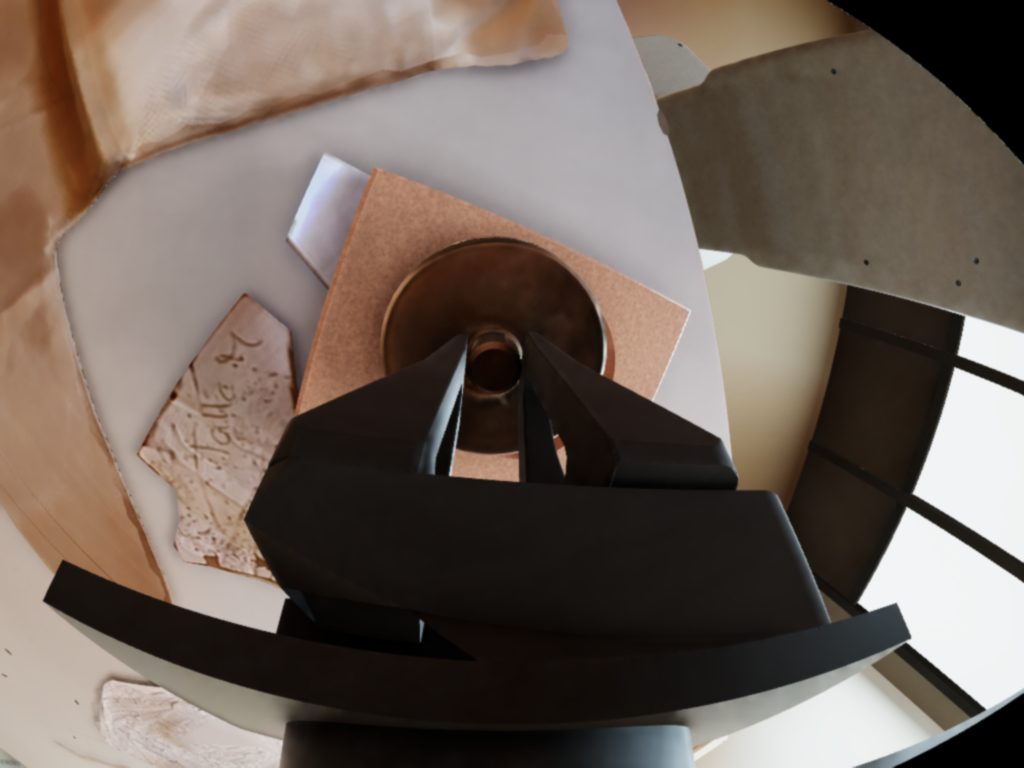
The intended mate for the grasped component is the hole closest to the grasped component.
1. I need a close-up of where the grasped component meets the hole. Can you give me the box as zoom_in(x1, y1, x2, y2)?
zoom_in(190, 60, 740, 610)
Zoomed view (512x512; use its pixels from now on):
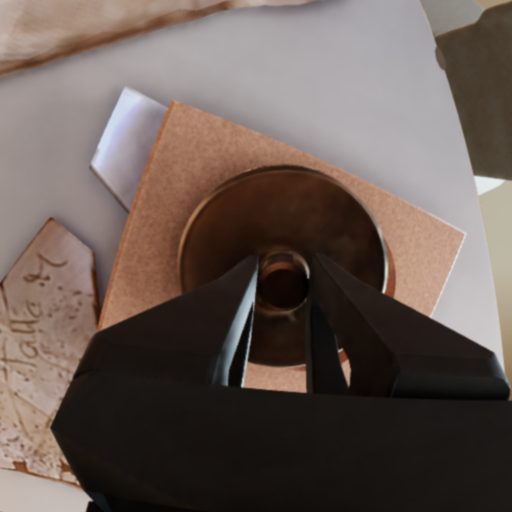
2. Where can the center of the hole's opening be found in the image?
x=320, y=293
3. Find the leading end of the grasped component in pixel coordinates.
x=282, y=263
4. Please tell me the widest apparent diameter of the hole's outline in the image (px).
172 px
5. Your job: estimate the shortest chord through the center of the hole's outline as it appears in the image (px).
152 px
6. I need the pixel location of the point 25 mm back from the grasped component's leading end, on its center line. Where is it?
x=283, y=286
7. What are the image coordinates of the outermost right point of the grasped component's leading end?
x=379, y=263
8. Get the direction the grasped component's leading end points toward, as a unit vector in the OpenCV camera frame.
[-0.05, -0.35, 0.93]
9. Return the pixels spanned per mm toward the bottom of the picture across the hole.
2.4
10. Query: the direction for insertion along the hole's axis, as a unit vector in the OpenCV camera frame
[-0.32, -0.32, 0.89]
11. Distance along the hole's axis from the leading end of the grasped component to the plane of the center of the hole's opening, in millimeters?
11.5 mm
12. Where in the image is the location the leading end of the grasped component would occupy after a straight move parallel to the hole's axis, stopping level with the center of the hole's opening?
x=273, y=256
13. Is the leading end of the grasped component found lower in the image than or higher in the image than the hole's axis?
higher
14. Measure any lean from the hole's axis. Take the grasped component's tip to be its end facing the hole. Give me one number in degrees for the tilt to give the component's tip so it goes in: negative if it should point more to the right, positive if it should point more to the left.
+16°
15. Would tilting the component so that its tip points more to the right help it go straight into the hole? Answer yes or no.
no
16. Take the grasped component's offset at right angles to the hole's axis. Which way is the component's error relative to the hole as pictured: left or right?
Left
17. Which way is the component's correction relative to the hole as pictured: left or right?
Right
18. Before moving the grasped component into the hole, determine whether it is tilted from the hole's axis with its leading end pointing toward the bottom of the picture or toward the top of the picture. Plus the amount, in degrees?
up, 1°
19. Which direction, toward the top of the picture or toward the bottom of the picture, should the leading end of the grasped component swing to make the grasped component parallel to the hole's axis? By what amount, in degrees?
down, 1°
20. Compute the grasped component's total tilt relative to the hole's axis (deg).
16°
